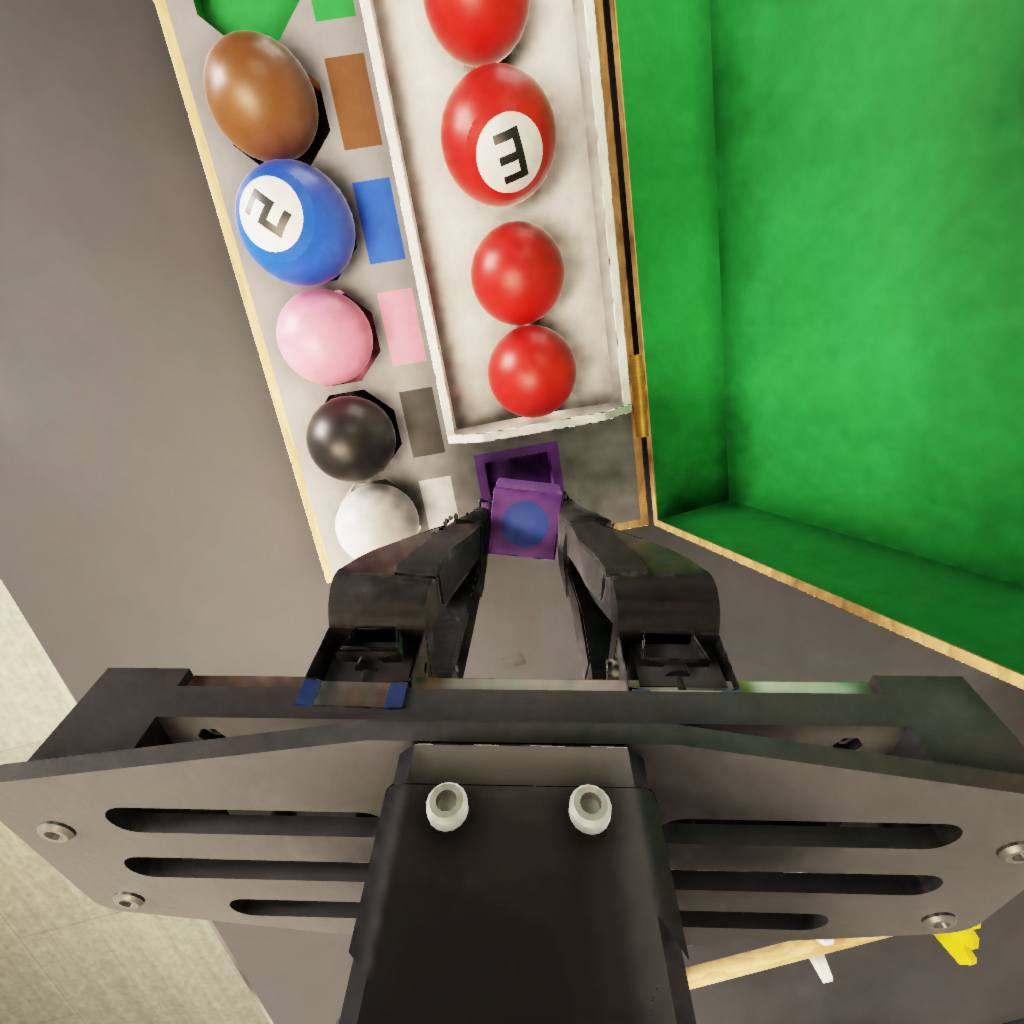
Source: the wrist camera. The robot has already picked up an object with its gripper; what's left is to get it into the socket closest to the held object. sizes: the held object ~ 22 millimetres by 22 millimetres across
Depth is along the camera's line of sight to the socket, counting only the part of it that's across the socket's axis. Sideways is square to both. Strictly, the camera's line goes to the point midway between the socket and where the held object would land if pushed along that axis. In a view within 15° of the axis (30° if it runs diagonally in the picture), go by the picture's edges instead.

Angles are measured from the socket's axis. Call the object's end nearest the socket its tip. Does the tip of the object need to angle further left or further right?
Further left

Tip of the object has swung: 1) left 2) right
2

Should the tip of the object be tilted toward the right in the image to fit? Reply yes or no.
no

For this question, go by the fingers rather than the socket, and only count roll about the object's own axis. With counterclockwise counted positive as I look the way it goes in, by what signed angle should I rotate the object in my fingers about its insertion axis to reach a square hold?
7°

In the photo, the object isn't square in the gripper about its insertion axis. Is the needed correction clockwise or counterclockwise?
Counterclockwise

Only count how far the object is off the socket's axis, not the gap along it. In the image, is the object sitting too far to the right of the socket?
No

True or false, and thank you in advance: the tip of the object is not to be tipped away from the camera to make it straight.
True

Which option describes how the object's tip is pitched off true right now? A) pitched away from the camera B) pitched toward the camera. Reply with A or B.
A

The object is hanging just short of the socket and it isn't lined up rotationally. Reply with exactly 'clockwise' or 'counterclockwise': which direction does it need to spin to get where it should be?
counterclockwise

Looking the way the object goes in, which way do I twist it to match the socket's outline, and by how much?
Counterclockwise, 15°

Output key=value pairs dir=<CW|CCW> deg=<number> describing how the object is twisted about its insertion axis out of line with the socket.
dir=CW deg=15

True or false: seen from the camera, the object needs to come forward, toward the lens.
True
